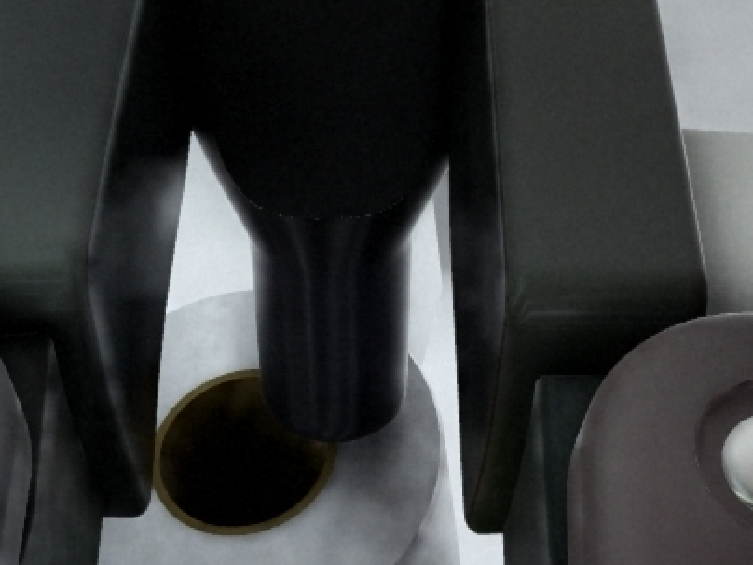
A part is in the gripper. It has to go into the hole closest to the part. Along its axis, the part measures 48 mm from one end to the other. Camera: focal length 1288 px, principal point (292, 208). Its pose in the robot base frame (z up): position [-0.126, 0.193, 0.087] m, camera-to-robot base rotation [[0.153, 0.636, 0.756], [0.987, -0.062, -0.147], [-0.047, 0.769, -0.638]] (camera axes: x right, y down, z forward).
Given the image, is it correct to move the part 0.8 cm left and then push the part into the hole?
Not yet. Tilt the part's tail end 9° left and 7° closer to the camera, pivoting on its leading end. Then make that move, and slide it straight in.
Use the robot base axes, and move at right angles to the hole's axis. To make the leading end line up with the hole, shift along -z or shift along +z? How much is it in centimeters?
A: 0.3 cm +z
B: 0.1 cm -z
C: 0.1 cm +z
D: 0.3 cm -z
A
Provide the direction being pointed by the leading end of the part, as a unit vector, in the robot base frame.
[0.98, -0.11, 0.17]
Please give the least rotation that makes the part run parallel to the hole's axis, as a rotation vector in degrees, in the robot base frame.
[0, 10, 7]
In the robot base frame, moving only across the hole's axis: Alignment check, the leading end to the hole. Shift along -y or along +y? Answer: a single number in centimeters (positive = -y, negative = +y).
+0.7
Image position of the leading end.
(333, 389)
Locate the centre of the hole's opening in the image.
(243, 448)
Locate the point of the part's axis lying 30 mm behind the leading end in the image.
(329, 49)
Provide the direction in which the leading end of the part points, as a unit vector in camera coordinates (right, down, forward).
[0.03, 0.76, 0.65]
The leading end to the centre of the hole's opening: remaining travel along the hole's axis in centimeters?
0.3 cm
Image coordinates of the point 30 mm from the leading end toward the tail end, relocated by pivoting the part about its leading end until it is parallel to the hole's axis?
(265, 108)
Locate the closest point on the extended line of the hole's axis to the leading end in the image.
(235, 427)
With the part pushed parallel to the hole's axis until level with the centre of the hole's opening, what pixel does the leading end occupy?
(339, 411)
